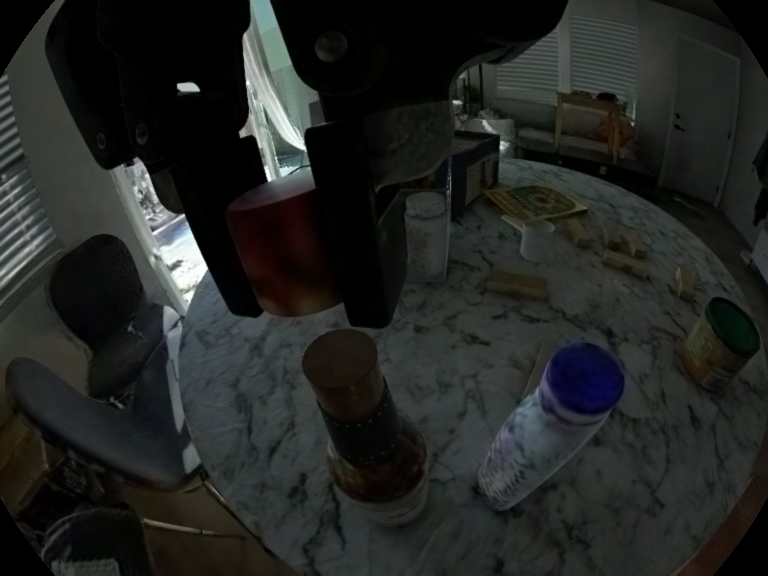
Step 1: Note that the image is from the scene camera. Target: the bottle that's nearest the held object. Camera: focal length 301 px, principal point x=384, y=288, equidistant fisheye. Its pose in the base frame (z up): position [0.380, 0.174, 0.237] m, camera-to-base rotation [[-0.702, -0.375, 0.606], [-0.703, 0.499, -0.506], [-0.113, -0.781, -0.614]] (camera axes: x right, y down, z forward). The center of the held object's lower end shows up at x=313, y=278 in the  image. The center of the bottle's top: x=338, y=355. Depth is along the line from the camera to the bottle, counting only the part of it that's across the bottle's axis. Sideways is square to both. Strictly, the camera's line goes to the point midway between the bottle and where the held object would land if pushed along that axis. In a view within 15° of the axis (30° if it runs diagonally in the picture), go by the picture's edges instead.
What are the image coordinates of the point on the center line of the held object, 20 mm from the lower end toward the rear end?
x=284, y=189
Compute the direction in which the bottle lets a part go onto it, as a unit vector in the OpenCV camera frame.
[0.11, 0.78, 0.61]
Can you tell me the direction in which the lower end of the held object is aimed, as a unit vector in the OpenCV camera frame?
[0.17, 0.81, 0.56]
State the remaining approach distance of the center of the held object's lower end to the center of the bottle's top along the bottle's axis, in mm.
26.4 mm
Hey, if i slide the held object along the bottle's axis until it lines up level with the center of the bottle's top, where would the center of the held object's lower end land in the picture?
x=339, y=356
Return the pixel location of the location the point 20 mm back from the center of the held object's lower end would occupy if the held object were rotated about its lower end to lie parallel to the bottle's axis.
x=288, y=189
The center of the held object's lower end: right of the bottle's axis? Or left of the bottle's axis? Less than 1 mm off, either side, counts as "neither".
neither
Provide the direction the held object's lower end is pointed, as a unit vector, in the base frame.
[-0.08, 0.00, -1.00]
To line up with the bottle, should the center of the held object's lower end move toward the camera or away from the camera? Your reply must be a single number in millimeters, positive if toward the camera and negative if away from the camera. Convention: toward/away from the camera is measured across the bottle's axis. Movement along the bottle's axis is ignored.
-0.4
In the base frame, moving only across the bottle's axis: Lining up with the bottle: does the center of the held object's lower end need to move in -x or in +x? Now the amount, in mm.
+x, 0.5 mm
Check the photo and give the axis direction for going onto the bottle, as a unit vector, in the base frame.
[0.00, 0.00, -1.00]
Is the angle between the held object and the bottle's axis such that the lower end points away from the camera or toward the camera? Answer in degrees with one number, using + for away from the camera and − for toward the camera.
-4
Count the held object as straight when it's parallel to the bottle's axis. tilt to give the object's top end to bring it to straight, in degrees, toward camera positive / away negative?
+4°
